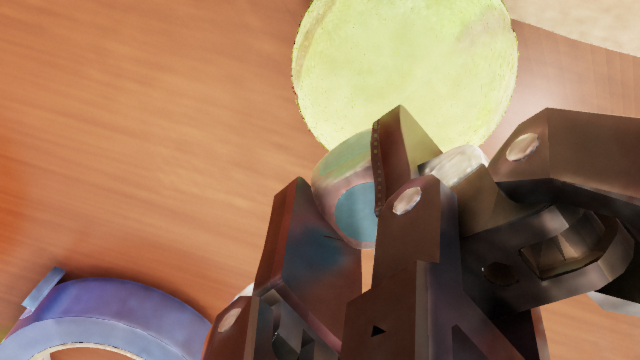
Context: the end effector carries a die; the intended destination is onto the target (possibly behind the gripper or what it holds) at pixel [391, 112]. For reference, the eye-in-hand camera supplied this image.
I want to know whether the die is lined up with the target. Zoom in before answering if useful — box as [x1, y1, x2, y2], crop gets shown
[250, 20, 460, 230]
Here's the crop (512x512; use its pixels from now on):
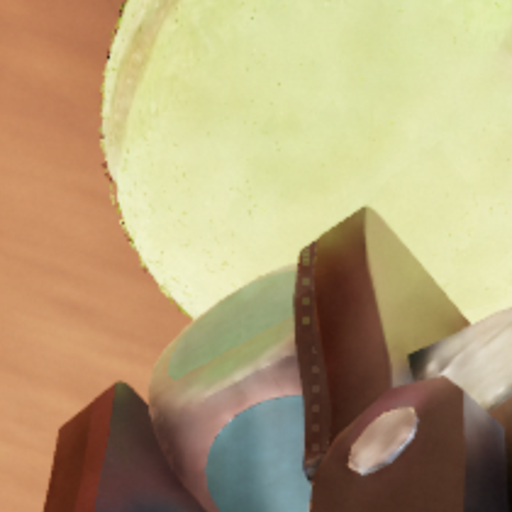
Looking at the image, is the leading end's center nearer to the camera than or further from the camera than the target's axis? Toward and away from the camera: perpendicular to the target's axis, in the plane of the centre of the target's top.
further
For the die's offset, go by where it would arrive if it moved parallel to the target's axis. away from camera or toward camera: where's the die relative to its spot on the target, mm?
away from camera, 2.0 mm
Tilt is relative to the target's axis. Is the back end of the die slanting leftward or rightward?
It slants rightward.
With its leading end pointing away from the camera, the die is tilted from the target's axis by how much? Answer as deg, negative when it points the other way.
5
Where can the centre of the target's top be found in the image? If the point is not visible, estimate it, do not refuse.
(345, 226)
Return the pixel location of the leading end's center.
(302, 354)
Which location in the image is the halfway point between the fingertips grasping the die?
(284, 399)
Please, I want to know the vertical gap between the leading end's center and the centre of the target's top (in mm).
23.9 mm
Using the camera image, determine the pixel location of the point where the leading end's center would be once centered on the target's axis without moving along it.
(322, 338)
